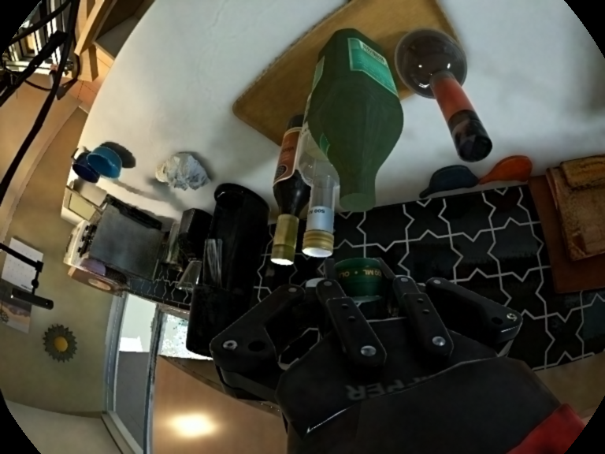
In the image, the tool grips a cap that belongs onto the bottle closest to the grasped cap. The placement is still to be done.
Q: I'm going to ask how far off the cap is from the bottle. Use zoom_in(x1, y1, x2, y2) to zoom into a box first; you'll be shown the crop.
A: zoom_in(260, 130, 450, 320)
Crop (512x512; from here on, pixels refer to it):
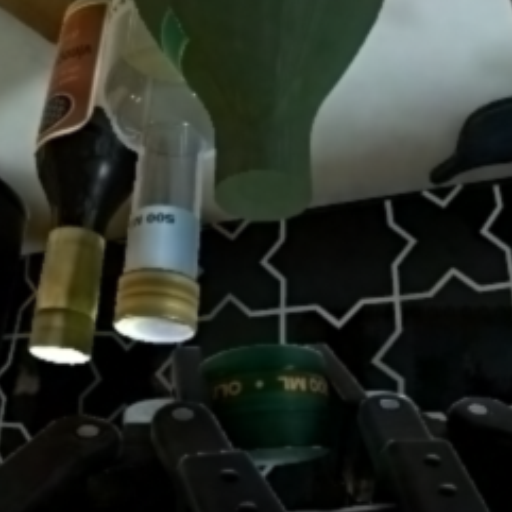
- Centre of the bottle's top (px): [263, 197]
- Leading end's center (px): [261, 362]
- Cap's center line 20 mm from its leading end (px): [266, 444]
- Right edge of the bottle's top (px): [312, 198]
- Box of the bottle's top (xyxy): [213, 170, 312, 221]
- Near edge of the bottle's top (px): [263, 169]
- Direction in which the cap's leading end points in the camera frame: [0.00, -0.90, 0.44]
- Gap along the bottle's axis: 40.6 mm
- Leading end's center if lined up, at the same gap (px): [259, 351]
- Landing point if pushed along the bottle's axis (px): [264, 215]
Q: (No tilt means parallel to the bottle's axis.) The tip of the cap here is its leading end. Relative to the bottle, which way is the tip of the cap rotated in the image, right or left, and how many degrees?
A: Left, 7 degrees
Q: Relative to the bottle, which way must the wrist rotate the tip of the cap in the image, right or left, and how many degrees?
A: Right, 7 degrees
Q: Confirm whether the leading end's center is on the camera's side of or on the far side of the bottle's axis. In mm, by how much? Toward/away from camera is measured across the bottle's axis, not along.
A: Far side, 9.3 mm
